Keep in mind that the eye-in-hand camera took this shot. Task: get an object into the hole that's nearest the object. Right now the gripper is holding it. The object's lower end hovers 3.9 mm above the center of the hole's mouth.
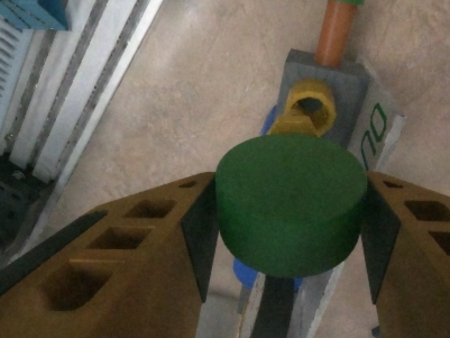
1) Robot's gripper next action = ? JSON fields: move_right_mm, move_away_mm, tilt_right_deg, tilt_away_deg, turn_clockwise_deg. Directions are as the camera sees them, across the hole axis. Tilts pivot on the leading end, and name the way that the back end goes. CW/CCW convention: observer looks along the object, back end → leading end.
{"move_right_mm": 8.4, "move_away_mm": -2.6, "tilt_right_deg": -3, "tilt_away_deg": 5, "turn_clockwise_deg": 0}
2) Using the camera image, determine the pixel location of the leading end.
x=293, y=120
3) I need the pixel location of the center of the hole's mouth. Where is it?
x=309, y=115
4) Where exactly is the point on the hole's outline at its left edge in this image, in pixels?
x=290, y=112
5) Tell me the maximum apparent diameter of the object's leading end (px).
26 px
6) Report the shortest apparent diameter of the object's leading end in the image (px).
24 px
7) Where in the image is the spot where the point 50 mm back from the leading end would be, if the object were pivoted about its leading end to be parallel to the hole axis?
x=282, y=182
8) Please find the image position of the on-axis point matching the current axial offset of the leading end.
x=309, y=118
